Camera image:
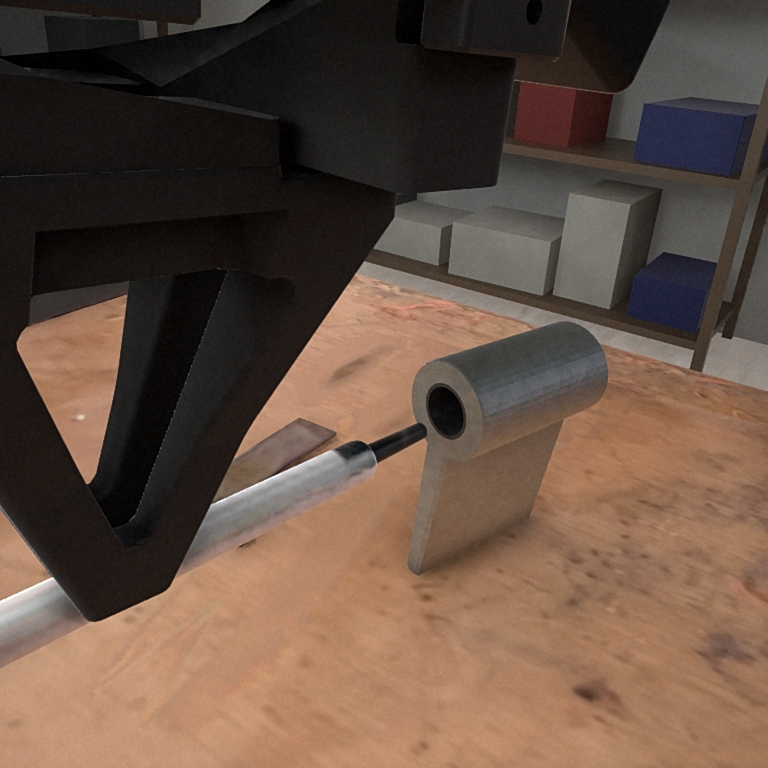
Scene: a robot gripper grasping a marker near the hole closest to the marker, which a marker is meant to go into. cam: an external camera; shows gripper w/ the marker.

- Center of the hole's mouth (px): (445, 411)
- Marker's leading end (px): (422, 429)
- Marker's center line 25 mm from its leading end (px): (342, 468)
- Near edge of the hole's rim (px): (461, 405)
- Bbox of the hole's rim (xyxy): [428, 386, 463, 436]
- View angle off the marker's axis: 50°
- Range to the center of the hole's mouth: 17.7 cm
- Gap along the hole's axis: 6.8 mm
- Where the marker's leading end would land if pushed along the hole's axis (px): (444, 421)
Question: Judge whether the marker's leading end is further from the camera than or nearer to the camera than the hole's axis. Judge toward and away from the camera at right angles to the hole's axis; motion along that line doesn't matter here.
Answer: Further
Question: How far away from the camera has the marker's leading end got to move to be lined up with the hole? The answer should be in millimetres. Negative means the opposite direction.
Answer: -1.8
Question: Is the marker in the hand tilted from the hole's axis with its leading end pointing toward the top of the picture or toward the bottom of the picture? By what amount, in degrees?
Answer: 4° up
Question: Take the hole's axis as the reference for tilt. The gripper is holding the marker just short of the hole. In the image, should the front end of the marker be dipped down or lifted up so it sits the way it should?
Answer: down
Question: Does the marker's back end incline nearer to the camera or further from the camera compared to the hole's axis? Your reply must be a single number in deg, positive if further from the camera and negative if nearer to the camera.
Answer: -3
